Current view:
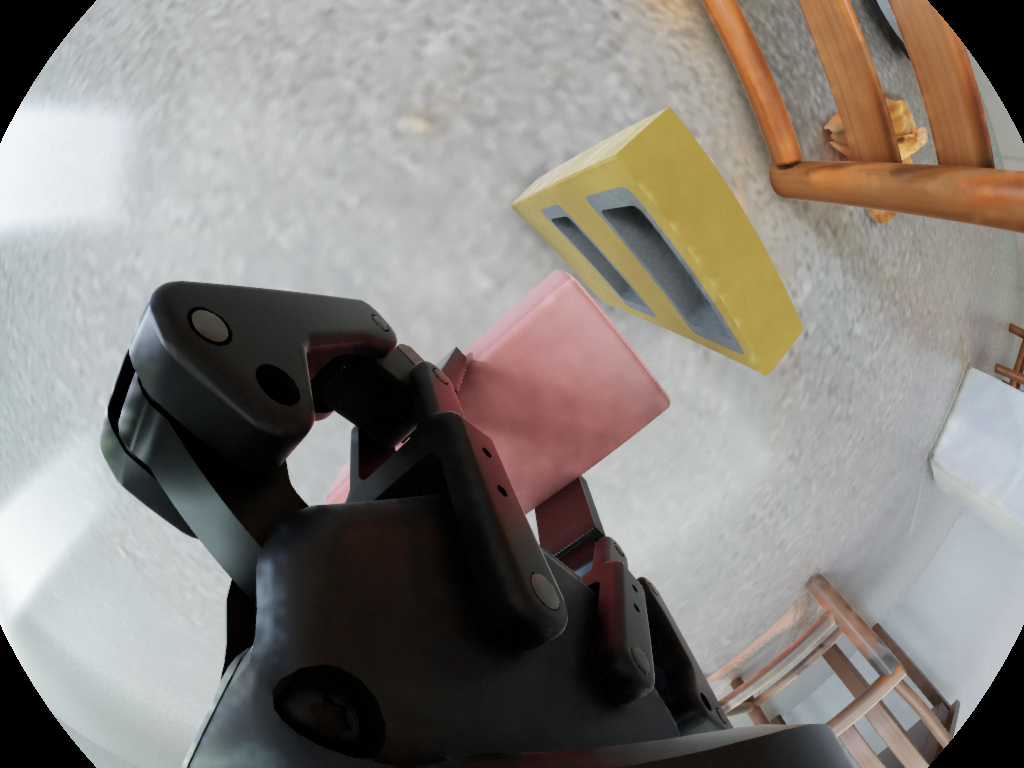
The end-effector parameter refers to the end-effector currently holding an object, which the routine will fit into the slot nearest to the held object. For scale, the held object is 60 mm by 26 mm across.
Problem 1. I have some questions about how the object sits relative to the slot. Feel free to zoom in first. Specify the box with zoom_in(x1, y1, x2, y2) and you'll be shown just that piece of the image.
zoom_in(400, 100, 810, 510)
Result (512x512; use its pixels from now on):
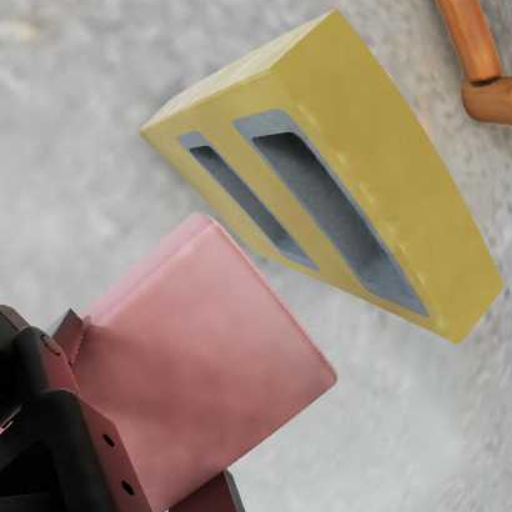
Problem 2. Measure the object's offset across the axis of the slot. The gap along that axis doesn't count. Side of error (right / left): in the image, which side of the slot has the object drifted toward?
Right
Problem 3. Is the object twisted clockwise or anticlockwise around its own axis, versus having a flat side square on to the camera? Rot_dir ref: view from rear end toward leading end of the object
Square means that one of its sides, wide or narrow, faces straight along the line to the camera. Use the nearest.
Clockwise
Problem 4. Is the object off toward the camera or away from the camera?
toward the camera
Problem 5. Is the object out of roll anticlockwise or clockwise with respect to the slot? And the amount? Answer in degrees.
Anticlockwise, 4 deg
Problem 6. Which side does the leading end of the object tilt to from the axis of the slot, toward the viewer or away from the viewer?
Toward
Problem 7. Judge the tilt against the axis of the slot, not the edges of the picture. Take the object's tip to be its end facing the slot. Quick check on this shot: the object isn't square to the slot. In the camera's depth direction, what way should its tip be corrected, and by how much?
Away from the camera, 5°
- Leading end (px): (273, 292)
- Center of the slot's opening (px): (336, 217)
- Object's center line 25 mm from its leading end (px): (206, 348)
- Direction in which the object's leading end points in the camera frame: [0.74, -0.63, -0.24]
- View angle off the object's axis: 87 deg
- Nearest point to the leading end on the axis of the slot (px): (268, 289)
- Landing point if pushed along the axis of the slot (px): (343, 217)
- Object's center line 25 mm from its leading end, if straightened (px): (212, 356)
